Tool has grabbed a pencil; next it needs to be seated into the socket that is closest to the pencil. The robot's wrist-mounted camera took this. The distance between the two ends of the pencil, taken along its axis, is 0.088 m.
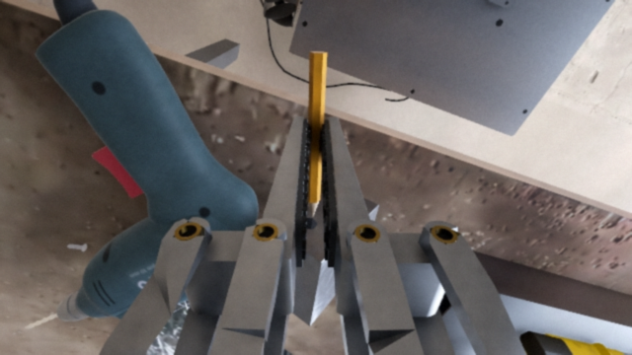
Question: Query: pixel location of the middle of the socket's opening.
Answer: [307, 223]
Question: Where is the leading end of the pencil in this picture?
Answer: [312, 217]
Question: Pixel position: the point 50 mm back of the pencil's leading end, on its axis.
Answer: [315, 135]
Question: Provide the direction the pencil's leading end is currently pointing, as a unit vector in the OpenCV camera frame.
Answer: [-0.03, 0.87, 0.48]
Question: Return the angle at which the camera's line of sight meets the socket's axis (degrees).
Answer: 51°
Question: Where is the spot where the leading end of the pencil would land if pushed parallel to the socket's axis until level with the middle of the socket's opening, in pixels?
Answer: [312, 220]
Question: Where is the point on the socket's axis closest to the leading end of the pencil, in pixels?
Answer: [308, 219]
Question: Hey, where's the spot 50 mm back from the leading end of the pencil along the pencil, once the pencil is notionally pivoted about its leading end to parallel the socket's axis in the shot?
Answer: [324, 137]
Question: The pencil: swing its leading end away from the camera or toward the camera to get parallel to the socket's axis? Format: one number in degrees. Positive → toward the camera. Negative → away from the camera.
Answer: -1
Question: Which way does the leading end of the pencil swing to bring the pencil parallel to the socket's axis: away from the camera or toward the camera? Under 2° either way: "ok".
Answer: ok
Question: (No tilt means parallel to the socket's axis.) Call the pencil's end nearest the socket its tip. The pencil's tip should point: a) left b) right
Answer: a
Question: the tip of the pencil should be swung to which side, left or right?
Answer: left
